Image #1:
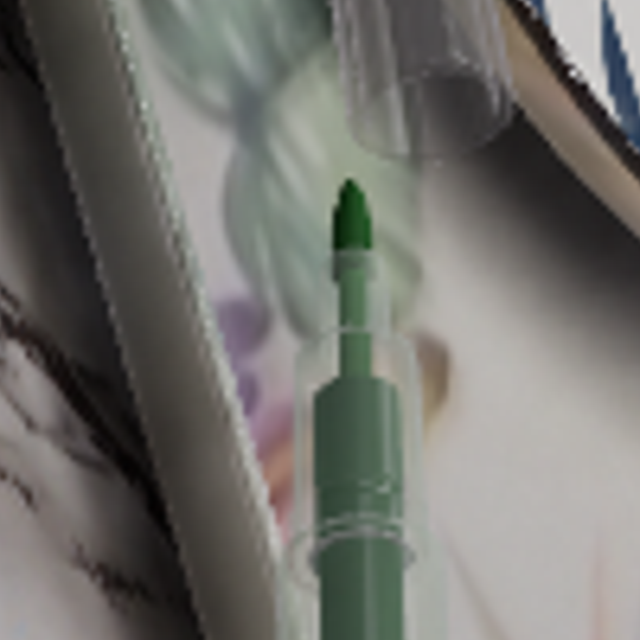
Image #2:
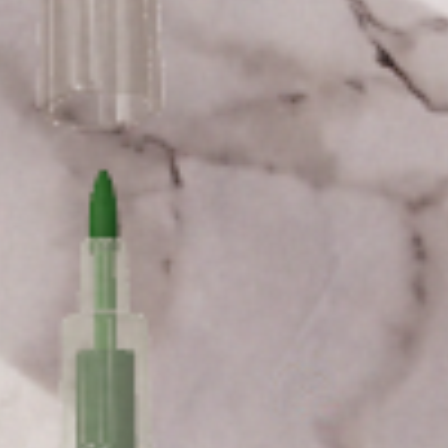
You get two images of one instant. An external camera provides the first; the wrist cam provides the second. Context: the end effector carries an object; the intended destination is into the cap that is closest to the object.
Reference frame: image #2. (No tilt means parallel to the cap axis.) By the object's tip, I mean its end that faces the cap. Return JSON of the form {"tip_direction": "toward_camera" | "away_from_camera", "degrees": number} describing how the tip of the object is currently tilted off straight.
{"tip_direction": "toward_camera", "degrees": 6}
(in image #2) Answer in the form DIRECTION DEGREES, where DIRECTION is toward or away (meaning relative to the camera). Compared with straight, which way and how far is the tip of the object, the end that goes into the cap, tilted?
toward 6
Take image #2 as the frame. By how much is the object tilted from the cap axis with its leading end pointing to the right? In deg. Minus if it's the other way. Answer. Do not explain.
2
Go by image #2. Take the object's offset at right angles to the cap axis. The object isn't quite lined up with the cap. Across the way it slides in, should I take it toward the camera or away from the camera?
toward
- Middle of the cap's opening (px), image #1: (432, 114)
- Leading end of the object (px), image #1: (350, 180)
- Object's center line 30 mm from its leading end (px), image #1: (362, 602)
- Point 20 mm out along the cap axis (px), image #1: (477, 382)
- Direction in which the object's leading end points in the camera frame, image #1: [-0.14, -0.75, 0.65]
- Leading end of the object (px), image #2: (103, 169)
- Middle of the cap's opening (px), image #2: (102, 109)
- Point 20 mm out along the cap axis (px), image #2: (111, 342)
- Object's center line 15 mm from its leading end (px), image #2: (105, 341)
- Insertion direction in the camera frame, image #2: [-0.05, -0.99, 0.10]
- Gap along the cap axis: 0.0036 m
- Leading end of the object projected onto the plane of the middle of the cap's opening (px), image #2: (101, 130)
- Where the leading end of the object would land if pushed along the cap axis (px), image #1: (343, 133)
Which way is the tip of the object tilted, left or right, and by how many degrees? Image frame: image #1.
Right, 6 degrees
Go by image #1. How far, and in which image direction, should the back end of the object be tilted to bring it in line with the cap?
6° to the right
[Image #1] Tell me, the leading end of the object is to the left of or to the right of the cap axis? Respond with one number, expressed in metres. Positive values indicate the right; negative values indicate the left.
-0.0056
